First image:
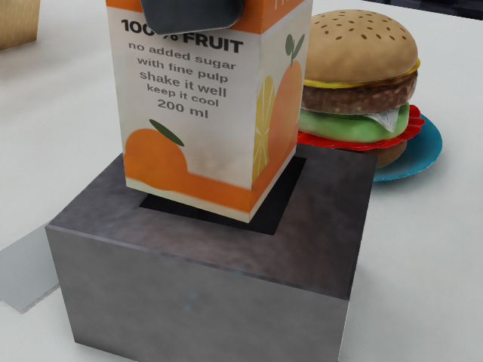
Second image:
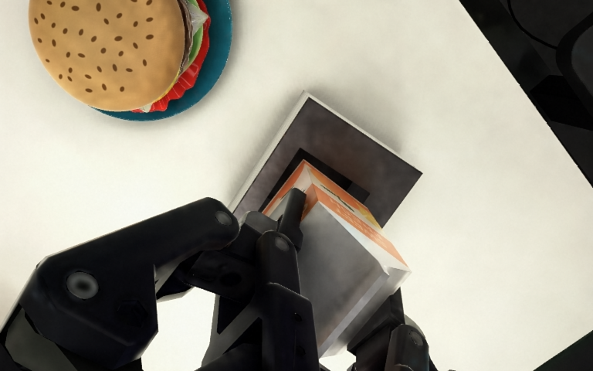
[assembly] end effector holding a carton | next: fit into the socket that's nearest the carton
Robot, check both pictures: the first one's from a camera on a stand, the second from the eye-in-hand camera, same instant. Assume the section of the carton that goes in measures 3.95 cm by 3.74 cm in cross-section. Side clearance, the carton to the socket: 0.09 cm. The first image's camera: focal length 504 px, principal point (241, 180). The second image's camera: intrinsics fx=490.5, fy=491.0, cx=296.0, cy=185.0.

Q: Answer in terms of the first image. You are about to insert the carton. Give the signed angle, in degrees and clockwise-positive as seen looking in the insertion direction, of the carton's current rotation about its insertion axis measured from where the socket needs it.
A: +5°
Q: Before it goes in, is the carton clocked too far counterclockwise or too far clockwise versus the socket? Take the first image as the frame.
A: clockwise
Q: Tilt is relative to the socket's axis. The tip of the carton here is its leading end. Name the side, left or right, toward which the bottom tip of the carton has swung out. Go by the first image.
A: left
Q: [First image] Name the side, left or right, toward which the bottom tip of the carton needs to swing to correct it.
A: right
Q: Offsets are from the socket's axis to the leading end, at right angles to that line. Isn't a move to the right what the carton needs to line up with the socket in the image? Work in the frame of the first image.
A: Yes
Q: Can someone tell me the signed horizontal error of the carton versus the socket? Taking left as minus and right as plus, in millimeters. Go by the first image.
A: -4 mm
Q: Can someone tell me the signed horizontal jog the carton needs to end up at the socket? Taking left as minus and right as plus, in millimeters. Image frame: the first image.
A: +4 mm
